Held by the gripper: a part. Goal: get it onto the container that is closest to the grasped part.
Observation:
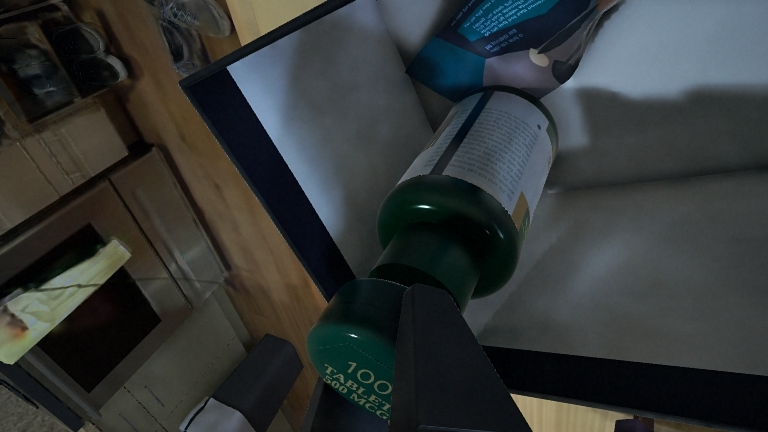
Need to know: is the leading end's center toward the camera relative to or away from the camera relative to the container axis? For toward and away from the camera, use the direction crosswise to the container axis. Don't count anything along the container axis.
Toward

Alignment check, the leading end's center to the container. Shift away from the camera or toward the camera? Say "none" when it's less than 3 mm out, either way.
Away

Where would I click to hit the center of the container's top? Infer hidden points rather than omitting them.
(412, 300)

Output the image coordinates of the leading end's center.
(397, 327)

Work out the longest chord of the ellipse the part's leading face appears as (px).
144 px

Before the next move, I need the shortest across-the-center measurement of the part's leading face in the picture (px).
75 px

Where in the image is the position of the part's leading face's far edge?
(382, 356)

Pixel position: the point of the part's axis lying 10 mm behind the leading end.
(382, 356)

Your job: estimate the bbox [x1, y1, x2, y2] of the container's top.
[367, 263, 461, 334]

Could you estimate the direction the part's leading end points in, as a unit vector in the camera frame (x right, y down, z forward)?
[0.42, -0.61, 0.67]

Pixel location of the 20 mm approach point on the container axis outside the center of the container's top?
(383, 354)

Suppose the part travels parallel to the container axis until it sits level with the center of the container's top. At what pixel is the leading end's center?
(415, 294)

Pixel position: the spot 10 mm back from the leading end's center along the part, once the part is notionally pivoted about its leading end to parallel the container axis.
(382, 356)

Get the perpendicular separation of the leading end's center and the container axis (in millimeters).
3.7 mm
